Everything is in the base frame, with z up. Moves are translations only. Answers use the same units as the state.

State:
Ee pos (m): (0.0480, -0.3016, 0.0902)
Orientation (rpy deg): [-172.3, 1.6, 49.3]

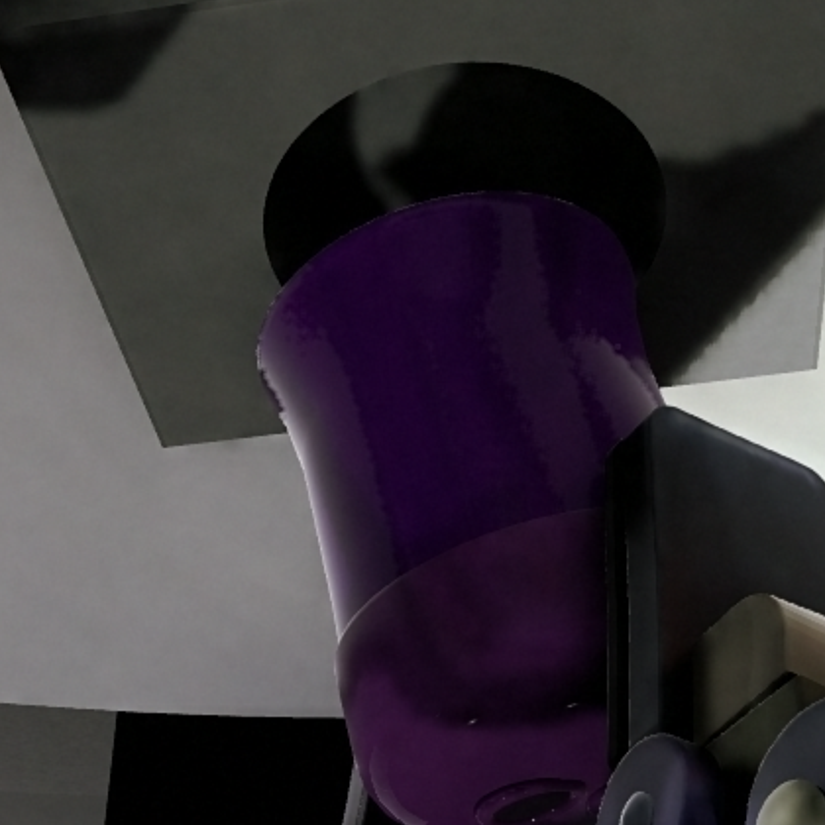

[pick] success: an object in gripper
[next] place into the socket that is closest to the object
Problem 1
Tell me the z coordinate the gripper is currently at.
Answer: 0.0902
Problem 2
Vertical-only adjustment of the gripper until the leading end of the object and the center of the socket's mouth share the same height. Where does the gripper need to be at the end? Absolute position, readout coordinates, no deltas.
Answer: (0.0480, -0.3016, 0.0808)
